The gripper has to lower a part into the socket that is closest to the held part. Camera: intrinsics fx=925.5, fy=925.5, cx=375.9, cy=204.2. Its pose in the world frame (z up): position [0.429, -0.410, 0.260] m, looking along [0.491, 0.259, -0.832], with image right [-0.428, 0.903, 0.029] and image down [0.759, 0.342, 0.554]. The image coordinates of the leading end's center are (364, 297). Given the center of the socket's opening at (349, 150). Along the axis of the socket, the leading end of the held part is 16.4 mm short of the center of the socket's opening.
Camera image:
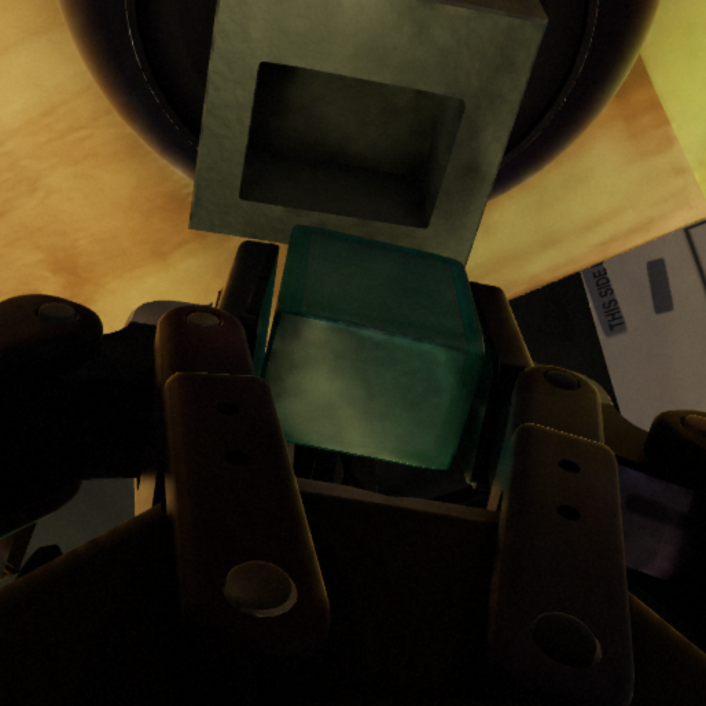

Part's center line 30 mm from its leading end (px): (367, 378)
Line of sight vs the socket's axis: 30°
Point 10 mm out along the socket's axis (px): (349, 177)
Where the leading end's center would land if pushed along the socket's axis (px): (363, 247)

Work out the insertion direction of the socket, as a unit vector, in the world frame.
[0.00, 0.00, -1.00]

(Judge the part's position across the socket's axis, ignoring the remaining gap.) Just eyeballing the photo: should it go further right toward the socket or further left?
It should go further left.

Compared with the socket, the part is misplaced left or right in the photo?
Right

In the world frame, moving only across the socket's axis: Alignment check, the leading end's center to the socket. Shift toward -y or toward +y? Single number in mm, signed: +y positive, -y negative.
-12.3

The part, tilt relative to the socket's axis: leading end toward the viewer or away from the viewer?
Away

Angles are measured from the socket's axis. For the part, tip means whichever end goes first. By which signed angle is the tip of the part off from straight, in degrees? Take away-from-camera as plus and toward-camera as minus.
+14°

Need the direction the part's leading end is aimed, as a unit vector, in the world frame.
[0.21, 0.10, -0.97]

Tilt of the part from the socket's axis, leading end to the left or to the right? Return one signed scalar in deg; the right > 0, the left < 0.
0

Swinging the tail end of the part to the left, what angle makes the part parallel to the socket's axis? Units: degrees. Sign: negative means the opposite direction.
0

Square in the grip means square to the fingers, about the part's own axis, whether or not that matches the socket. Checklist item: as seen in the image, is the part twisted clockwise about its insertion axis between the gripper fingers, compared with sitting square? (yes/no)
Yes

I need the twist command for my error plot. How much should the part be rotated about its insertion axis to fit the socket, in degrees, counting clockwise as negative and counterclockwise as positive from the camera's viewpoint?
2°

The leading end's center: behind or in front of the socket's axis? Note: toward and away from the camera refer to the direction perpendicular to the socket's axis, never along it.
Behind

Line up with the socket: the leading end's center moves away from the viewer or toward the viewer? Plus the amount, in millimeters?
Toward, 23.3 mm

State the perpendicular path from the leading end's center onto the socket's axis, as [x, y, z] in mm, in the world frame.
[-19.9, -12.3, 0.0]
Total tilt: 14°
